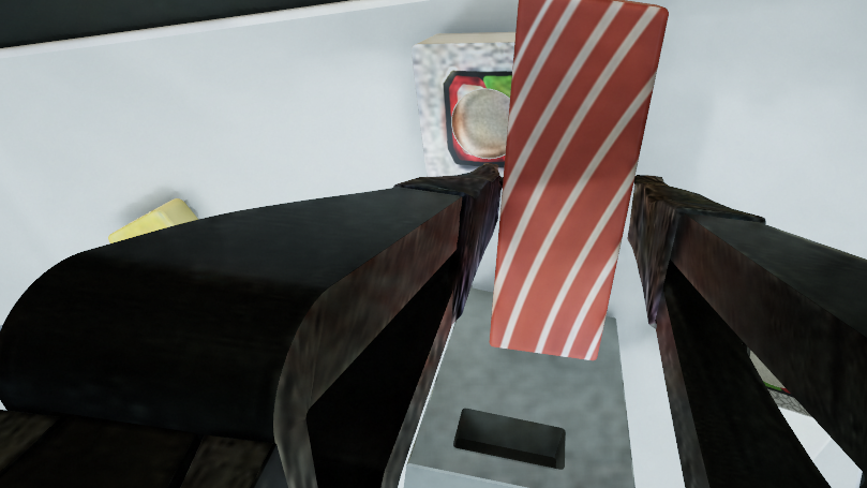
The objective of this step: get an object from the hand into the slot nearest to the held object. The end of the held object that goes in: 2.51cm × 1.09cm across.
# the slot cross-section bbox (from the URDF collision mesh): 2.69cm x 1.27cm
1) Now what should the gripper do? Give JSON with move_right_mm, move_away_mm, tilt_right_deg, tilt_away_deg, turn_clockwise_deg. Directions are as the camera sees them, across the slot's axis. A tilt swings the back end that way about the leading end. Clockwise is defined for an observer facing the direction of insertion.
{"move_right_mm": -1.7, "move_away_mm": -8.3, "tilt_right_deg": 5, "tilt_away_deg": 0, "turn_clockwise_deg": 0}

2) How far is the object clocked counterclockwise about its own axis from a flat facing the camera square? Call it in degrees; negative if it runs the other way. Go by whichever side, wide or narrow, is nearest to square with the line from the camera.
2

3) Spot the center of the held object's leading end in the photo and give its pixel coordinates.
[543, 341]

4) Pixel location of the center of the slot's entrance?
[511, 437]

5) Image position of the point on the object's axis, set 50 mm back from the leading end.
[574, 137]

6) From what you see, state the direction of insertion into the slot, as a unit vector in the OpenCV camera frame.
[-0.19, 0.87, 0.45]

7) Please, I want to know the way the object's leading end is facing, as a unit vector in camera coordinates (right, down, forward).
[-0.11, 0.89, 0.45]

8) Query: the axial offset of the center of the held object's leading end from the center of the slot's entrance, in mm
24.4 mm

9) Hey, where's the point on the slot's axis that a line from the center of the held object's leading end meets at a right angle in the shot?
[530, 361]

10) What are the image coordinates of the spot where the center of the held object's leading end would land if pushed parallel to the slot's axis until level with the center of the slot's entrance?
[524, 414]
